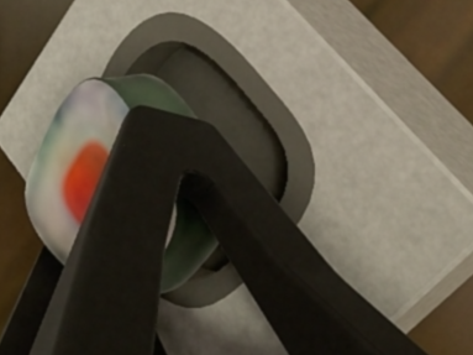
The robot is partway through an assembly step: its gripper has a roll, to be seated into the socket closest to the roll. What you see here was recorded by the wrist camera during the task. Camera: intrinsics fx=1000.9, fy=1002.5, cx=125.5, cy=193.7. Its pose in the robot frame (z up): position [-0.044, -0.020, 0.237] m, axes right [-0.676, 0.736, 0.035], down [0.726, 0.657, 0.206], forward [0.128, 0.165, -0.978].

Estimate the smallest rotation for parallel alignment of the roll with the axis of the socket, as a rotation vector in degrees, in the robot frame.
[-6, -7, -1]
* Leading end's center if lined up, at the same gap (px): (167, 166)
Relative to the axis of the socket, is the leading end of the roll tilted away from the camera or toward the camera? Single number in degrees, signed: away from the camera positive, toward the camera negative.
-9
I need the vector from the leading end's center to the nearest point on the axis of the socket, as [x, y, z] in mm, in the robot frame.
[-3.7, -1.1, 1.3]
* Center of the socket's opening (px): (180, 163)
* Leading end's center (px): (156, 184)
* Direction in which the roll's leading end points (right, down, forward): [0.75, -0.12, 0.65]
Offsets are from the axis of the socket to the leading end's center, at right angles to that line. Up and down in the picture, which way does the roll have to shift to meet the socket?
Up
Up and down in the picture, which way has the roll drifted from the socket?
Down
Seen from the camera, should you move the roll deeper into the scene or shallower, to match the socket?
Shallower
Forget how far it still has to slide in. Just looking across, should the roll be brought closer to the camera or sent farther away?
closer
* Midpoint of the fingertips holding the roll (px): (121, 190)
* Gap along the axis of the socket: 4 mm
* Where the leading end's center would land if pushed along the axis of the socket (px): (169, 182)
